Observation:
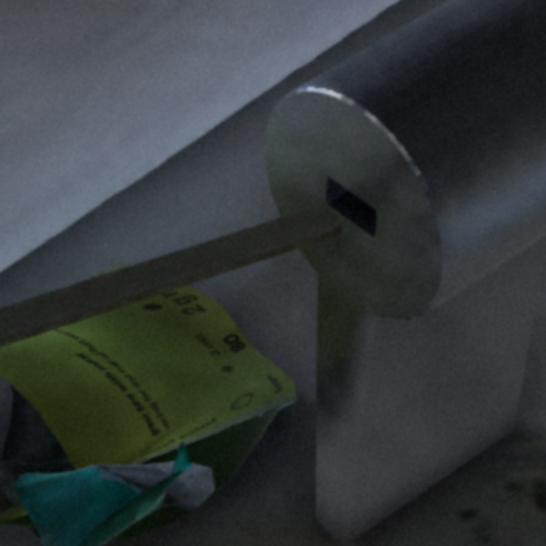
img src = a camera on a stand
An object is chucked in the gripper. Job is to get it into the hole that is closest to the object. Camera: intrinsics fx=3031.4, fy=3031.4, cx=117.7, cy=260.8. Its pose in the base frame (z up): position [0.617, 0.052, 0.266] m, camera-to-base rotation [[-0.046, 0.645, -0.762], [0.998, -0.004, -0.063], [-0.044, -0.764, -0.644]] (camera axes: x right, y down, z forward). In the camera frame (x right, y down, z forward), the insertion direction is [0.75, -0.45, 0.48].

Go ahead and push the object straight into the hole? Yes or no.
No. Swing the object's rear end 11° toward the bottom of the picture and 5° to the far side, pivoting on its leading end. Shift the object 3.0 mm to the near side. Then slide it straight in.

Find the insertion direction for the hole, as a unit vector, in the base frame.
[-0.69, 0.72, 0.00]

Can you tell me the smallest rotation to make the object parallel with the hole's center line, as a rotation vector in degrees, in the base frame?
[8, 8, 5]
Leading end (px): [333, 218]
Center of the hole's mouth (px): [351, 206]
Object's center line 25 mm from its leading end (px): [195, 263]
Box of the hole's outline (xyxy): [325, 175, 376, 238]
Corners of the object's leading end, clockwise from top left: [321, 203], [347, 226], [345, 233], [320, 210]
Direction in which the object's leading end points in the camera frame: [0.80, -0.26, 0.54]
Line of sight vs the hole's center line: 57°
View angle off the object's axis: 53°
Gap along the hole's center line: 1.6 mm
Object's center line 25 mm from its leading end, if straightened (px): [203, 298]
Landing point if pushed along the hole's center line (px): [341, 213]
